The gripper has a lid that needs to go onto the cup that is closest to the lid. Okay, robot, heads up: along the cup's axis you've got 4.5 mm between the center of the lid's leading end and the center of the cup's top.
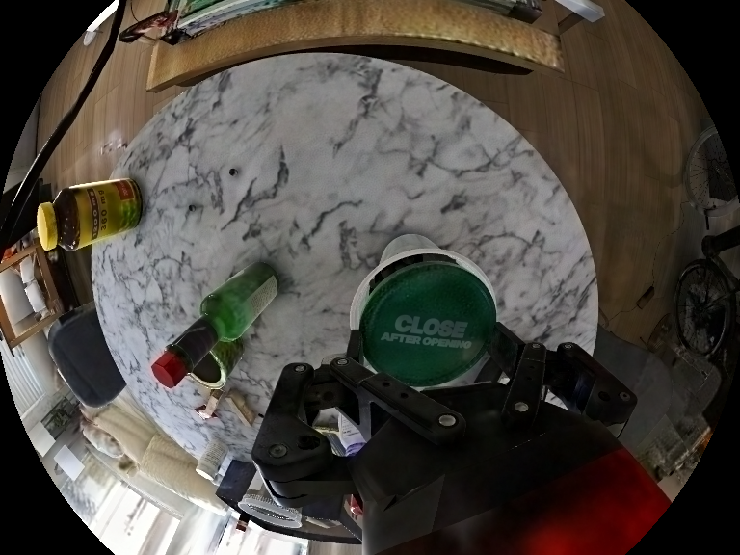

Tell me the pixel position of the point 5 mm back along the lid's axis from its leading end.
(430, 332)
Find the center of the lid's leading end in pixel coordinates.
(428, 328)
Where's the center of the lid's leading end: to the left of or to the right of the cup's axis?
Right
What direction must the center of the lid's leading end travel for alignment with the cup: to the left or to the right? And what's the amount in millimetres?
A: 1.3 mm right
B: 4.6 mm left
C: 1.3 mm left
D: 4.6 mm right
C
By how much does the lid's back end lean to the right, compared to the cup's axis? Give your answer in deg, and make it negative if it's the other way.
4
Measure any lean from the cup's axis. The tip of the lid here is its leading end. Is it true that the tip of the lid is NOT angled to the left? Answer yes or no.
no
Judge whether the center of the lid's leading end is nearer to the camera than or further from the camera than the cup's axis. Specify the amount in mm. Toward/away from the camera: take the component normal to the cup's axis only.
0.9 mm further
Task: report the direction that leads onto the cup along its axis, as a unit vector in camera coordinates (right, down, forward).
[0.06, -0.36, 0.93]
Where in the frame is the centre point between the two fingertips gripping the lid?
(424, 332)
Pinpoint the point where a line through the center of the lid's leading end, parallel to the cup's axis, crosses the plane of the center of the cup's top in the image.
(427, 324)
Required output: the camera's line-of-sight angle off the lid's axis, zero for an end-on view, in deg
32
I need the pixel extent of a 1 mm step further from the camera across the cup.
1.3
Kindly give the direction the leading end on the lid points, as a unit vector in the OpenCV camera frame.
[0.01, -0.32, 0.95]
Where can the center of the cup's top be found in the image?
(425, 324)
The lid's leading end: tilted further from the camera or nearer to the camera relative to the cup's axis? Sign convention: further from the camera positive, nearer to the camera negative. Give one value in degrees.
1
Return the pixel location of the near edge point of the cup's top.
(406, 252)
